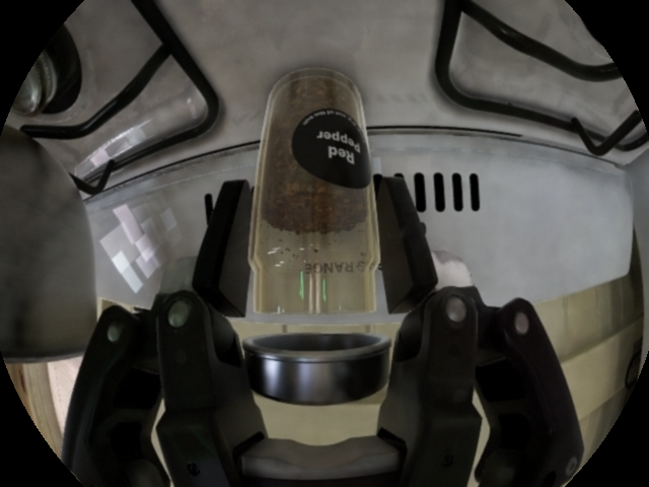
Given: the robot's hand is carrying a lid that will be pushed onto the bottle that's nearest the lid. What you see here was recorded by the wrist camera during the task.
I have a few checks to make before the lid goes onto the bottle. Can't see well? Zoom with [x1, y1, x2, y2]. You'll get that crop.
[200, 190, 420, 410]
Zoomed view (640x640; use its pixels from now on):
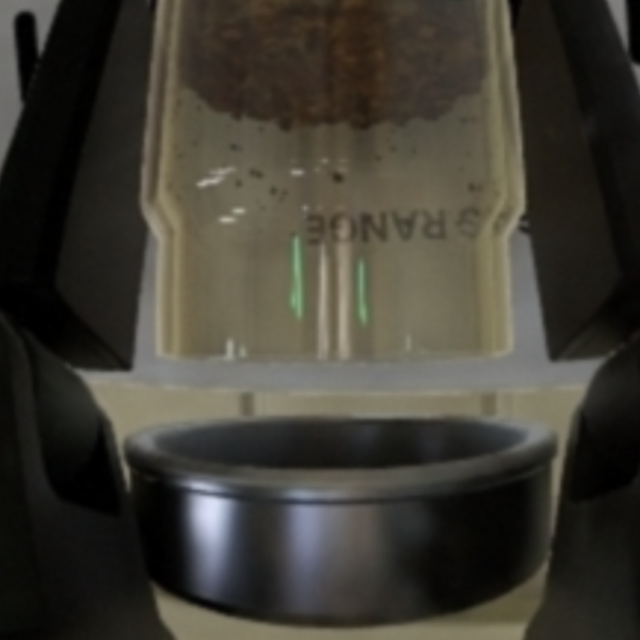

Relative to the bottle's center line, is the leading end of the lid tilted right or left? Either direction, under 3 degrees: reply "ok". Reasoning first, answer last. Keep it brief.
Leading end at (340,434)
10 mm back along its center line: (342,522)
If it were straight, that would be at (341,522)
The difference has a component of 0.4 px right
At about 9.28 px/mm, that's 0.4 / 9.28 = 0.0 mm
Its back end leans asin(0.0 / 10) = 0° that way
Answer: ok

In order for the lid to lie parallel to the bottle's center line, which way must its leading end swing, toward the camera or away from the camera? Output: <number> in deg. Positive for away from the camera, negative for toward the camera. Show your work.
Leading end at (340,434)
10 mm back along its center line: (342,522)
If it were straight, that would be at (341,522)
The difference has a component of 0.3 px toward the camera
At about 2.37 px/mm, that's 0.3 / 2.37 = 0.1 mm
Its back end leans asin(0.1 / 10) = 1° that way, so its leading end points away from the camera
Answer: -1

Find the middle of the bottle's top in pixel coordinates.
(334,357)

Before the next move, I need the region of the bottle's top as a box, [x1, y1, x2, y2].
[158, 351, 512, 364]

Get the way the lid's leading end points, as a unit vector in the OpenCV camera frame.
[-0.02, -0.96, 0.27]

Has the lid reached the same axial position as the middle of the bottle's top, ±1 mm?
No

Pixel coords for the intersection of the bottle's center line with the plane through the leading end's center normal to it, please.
(335,432)

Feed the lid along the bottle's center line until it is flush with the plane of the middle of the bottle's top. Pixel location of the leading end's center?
(339,358)
